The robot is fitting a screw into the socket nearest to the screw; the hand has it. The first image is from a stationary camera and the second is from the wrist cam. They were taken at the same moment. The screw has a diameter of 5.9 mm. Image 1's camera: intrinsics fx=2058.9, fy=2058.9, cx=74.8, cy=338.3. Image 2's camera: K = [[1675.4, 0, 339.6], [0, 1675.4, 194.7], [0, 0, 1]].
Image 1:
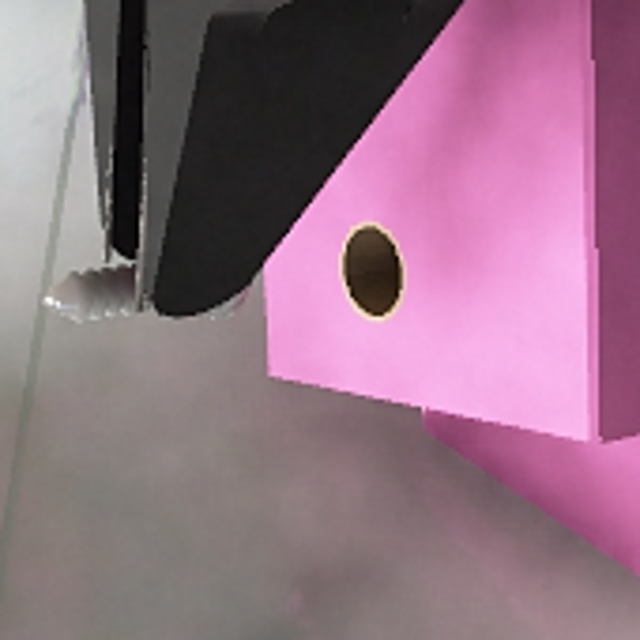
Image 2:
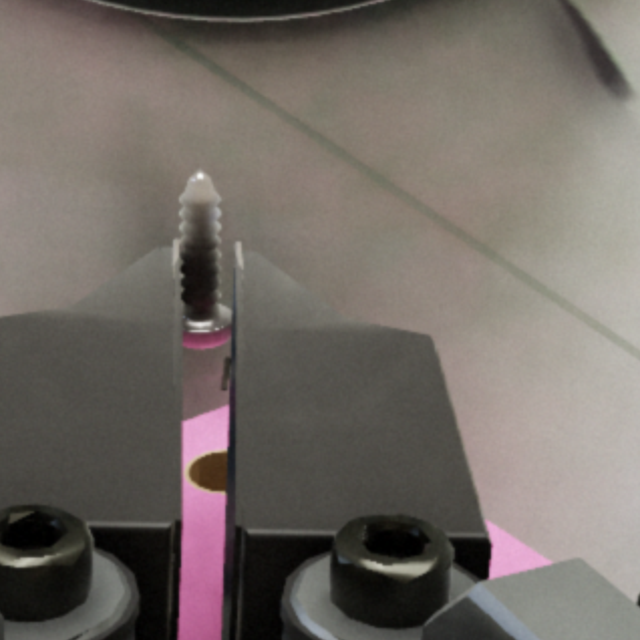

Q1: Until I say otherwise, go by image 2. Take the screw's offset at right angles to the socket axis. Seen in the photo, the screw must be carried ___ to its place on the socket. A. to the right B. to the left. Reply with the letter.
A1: A
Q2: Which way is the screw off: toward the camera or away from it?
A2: Toward the camera, 4 mm.
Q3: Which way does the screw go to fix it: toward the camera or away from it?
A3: Away from the camera, 4 mm.
